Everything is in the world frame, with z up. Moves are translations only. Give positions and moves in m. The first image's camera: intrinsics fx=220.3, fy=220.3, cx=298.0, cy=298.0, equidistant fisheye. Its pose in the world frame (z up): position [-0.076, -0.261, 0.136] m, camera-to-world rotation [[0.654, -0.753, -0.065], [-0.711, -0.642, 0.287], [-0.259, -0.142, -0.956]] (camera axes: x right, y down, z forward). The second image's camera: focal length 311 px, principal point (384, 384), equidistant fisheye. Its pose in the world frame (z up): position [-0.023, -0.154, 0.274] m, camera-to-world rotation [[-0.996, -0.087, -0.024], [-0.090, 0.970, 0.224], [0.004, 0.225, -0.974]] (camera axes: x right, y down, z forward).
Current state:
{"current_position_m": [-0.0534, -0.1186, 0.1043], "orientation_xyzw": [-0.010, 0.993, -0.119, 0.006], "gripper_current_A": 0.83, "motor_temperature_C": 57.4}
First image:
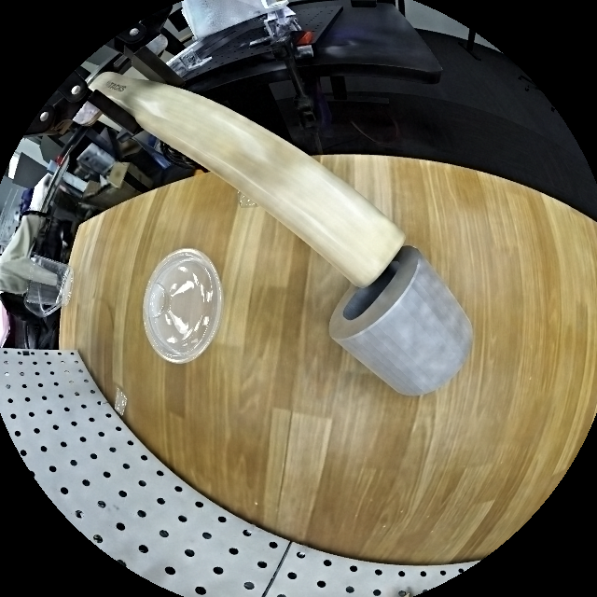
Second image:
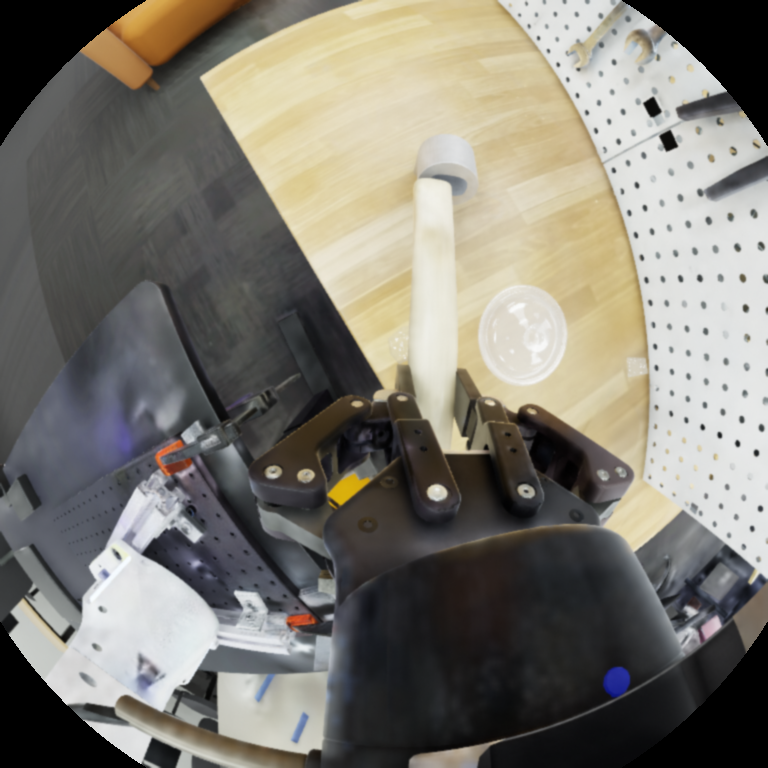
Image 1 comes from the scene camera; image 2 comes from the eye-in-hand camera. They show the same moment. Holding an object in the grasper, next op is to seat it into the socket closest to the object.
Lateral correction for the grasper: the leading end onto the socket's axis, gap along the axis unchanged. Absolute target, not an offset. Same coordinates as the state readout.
[-0.0647, -0.1194, 0.1061]
